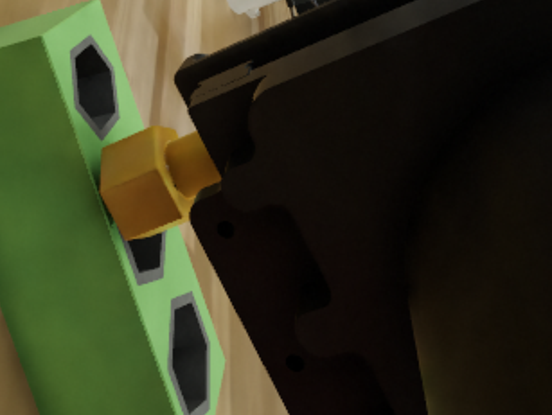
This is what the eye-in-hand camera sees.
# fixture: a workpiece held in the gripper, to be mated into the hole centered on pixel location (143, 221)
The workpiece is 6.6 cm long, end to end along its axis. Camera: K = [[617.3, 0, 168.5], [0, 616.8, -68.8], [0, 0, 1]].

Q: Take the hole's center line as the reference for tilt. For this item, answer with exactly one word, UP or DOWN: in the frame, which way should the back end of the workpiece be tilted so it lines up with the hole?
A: DOWN
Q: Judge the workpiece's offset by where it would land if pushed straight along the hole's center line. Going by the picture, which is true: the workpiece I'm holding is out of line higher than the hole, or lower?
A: higher
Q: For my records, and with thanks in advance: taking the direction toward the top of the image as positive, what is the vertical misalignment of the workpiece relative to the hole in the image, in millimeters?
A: +9 mm
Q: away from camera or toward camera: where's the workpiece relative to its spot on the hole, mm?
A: toward camera, 20 mm
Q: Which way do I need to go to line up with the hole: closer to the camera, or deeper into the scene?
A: Deeper into the scene.
